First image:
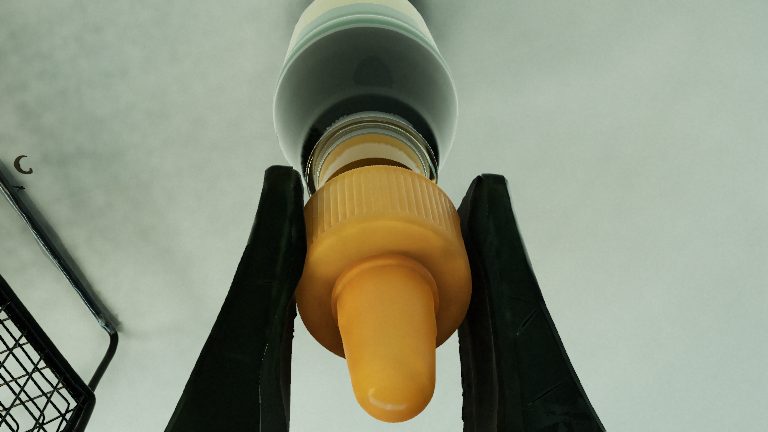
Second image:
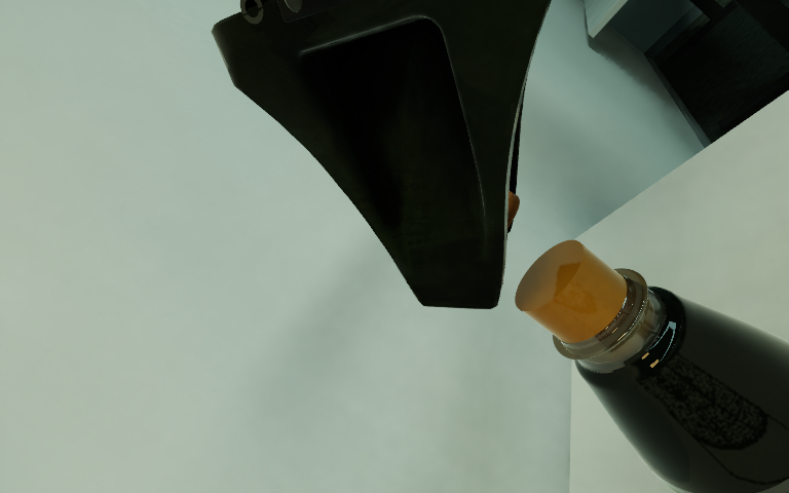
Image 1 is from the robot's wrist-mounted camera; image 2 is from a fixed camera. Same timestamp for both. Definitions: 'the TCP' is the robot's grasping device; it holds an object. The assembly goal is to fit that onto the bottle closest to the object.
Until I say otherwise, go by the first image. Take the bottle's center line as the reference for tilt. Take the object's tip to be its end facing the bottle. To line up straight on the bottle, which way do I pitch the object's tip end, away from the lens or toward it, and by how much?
Away from the lens, 2.1°
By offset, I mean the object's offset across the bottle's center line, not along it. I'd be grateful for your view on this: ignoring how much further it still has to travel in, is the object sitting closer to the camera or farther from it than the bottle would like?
closer
